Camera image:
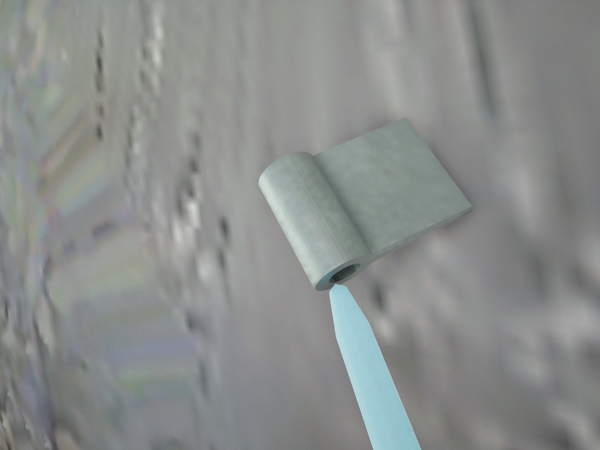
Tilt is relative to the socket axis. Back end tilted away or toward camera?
toward
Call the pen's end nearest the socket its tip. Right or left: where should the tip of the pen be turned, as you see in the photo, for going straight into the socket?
left
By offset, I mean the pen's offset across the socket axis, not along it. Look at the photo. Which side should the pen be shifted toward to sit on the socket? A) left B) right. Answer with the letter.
B
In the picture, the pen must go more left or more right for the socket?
More right
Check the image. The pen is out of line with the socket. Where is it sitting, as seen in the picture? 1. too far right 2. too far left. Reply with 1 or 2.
2
